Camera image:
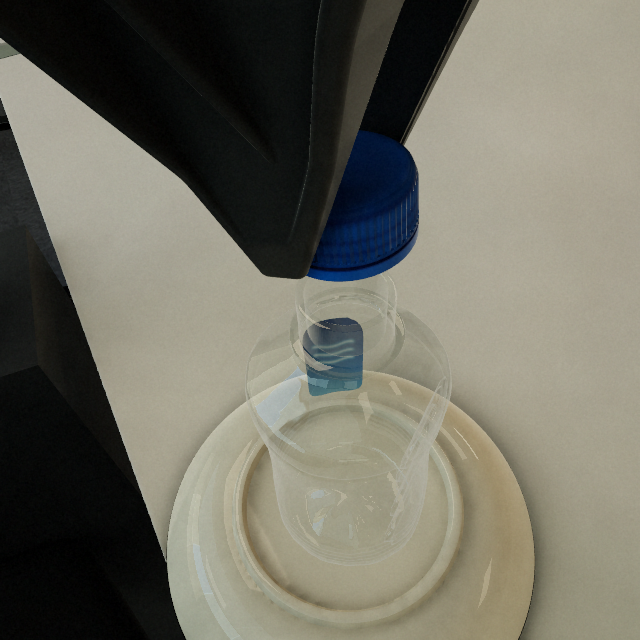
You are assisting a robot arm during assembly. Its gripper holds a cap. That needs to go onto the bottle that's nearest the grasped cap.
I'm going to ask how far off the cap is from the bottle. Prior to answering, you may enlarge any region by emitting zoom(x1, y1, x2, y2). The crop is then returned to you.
zoom(190, 90, 480, 380)
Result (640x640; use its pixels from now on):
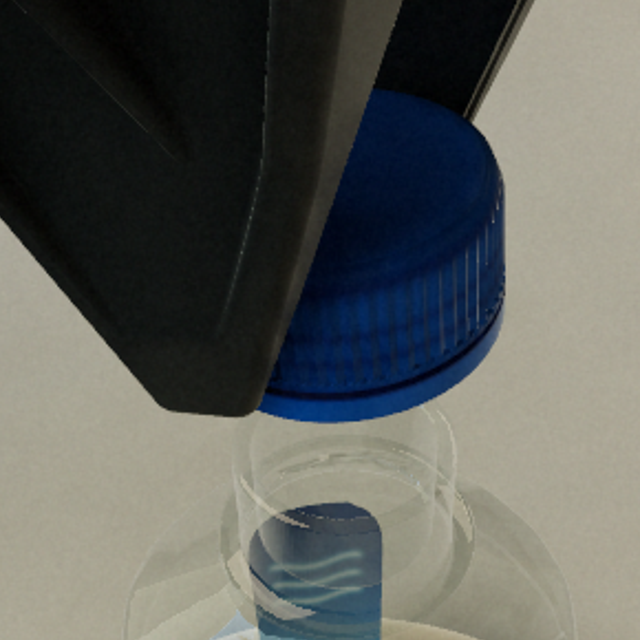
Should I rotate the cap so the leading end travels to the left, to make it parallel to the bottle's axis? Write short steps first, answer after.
Leading end at (344, 312)
10 mm back along its center line: (335, 230)
If it were straight, that would be at (342, 232)
The difference has a component of 7.1 px to the left
At about 10.55 px/mm, that's 7.1 / 10.55 = 0.7 mm
Its tail end leans asin(0.7 / 10) = 4° that way, so its leading end points to the right
So: yes
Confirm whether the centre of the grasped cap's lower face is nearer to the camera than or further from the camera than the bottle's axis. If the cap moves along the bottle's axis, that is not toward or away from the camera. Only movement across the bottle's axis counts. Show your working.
Leading end at (344, 312), bottle at (343, 444)
Gap along the axis ≈ 23.0 mm
Pushed straight on, it lands at (346, 462)
Its miss has a component of 18.0 px nearer to the camera
Scale that way ≈ 6.43 px/mm
Offset = 18.0 / 6.43 = 2.8 mm
So: nearer
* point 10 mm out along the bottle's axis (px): (342, 383)
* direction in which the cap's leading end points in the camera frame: [0.12, 0.66, 0.75]
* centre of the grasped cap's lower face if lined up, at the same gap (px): (340, 293)
